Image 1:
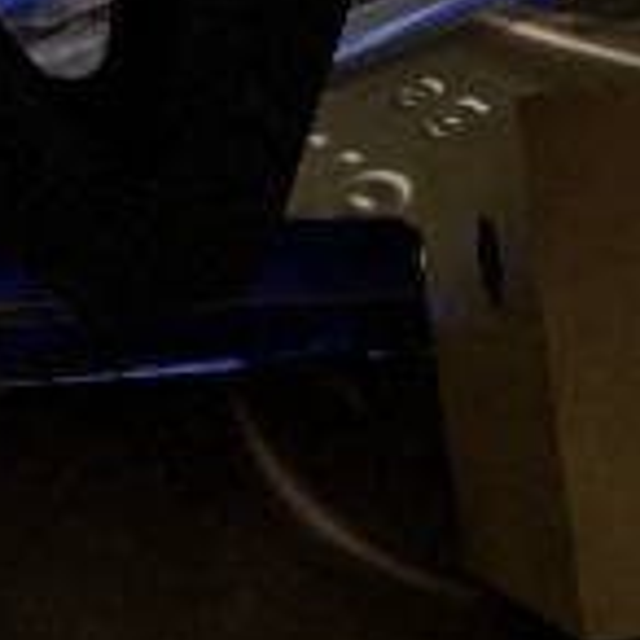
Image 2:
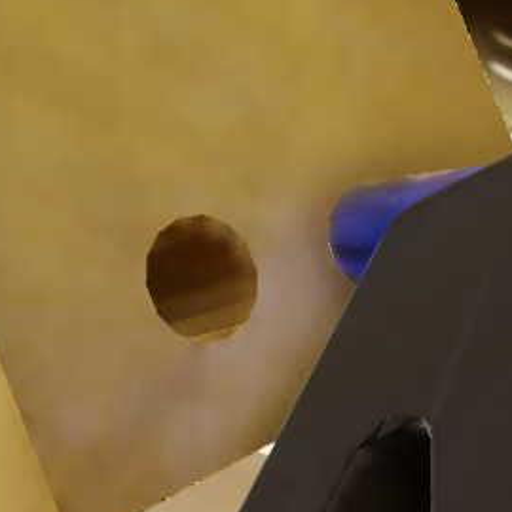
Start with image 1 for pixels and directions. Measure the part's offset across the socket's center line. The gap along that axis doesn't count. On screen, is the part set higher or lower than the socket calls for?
higher
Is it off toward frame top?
Yes
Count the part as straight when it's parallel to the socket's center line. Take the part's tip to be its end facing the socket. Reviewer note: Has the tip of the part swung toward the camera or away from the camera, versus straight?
The tip has swung 6.0° away from the camera.
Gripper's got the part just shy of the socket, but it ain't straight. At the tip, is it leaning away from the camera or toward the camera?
Away
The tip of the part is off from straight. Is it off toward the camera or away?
away
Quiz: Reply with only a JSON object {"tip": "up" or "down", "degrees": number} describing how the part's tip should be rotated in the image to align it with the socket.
{"tip": "up", "degrees": 6.1}
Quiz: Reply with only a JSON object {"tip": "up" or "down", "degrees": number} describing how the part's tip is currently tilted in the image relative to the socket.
{"tip": "down", "degrees": 6.1}
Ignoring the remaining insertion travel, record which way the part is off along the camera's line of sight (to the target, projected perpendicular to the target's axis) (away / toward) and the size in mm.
Away, 10 mm
